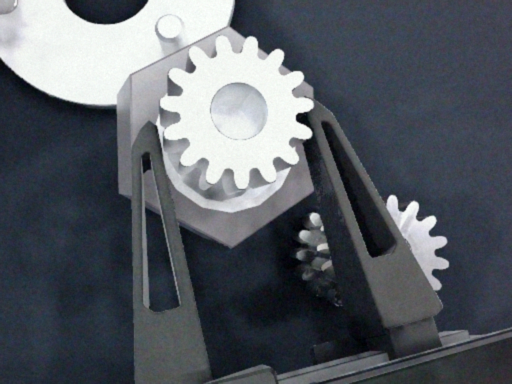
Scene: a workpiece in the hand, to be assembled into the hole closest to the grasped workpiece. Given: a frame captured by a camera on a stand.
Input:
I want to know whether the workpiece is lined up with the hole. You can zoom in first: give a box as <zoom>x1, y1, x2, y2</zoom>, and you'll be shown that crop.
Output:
<zoom>0, 0, 310, 310</zoom>
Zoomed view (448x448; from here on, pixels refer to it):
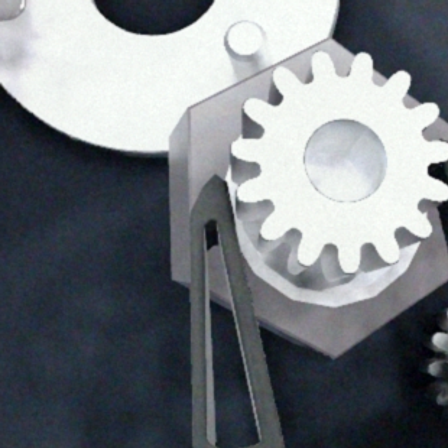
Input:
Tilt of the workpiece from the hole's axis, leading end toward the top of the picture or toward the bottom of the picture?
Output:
Down
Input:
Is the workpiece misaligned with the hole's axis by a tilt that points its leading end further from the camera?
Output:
Yes
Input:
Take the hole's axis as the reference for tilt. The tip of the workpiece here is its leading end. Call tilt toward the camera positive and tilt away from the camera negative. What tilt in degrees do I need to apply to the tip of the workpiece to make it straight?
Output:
+10°
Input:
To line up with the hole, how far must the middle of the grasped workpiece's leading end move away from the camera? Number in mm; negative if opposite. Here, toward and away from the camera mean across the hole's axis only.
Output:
+5.6
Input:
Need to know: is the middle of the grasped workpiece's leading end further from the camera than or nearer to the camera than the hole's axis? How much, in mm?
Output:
5.6 mm nearer
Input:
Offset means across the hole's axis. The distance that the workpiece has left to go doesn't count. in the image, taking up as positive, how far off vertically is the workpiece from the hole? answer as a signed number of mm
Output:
+3.1 mm
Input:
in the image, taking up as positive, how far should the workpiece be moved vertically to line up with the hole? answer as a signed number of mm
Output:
-3.1 mm
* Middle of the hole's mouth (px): [332, 198]
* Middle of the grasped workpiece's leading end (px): [327, 186]
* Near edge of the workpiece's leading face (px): [236, 215]
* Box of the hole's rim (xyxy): [238, 103, 416, 293]
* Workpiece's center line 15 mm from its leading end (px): [337, 172]
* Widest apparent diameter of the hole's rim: 190 px
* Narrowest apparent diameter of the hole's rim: 176 px
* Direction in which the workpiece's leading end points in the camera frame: [-0.19, 0.05, 0.98]
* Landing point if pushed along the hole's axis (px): [308, 192]
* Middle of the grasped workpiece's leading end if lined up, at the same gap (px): [354, 193]
